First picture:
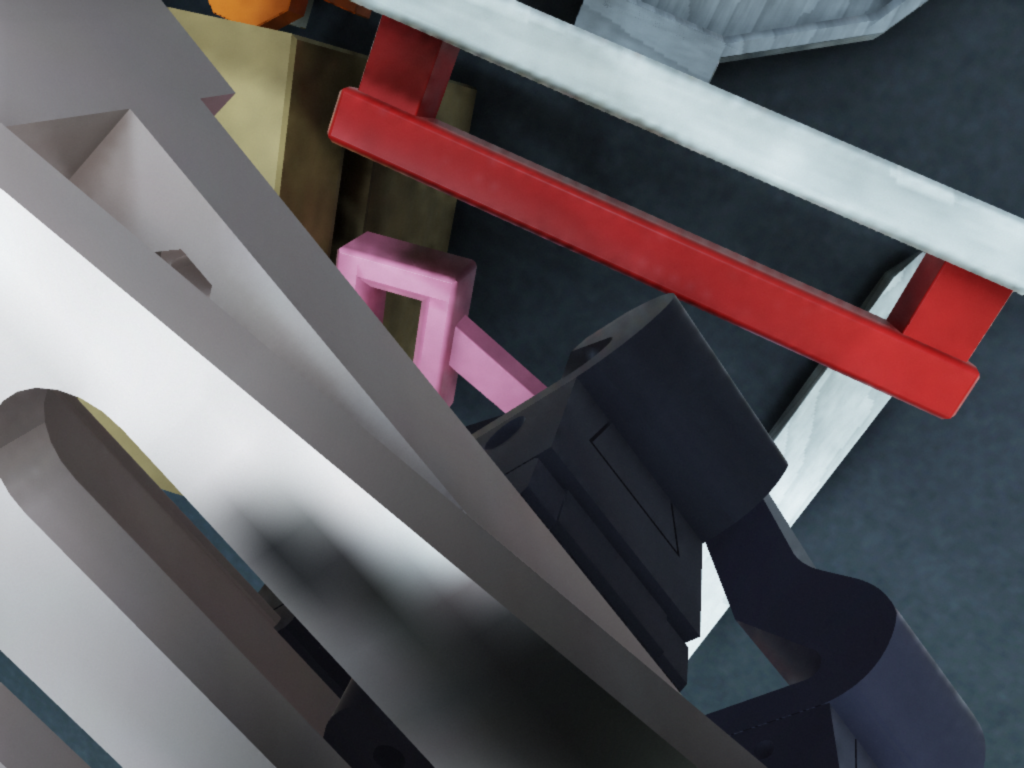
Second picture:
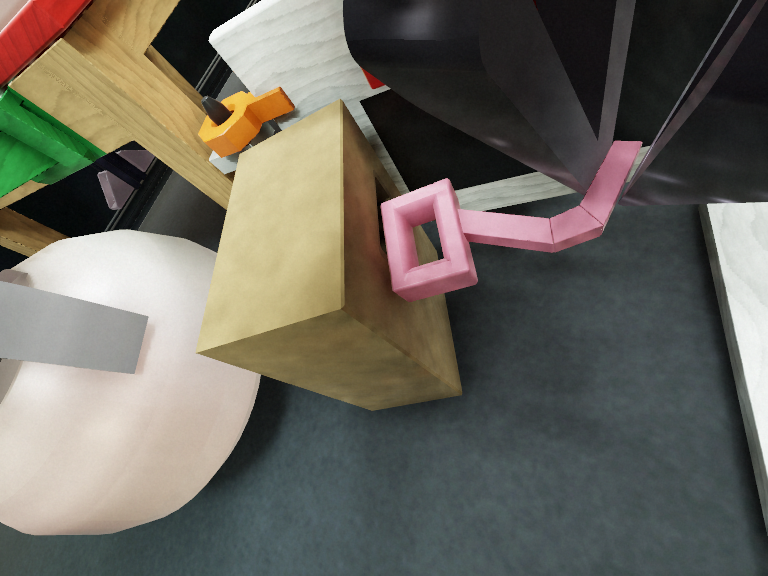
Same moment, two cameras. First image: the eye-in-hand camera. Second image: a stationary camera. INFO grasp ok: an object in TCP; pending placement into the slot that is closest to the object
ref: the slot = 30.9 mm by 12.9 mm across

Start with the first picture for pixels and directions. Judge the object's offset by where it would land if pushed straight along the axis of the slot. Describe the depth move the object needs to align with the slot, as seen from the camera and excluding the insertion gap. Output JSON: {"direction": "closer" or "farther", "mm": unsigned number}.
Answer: {"direction": "closer", "mm": 2.4}

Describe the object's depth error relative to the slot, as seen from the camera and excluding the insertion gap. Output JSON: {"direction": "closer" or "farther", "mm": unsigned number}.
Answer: {"direction": "farther", "mm": 2.4}

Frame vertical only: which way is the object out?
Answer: Toward the bottom

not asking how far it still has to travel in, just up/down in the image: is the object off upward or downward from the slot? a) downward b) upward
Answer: a

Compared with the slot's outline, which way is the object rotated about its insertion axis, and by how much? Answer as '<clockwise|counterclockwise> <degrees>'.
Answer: counterclockwise 9.2

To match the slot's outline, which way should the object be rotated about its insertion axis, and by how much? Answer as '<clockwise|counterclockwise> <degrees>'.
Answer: clockwise 9.2

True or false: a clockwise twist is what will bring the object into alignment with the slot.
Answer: True
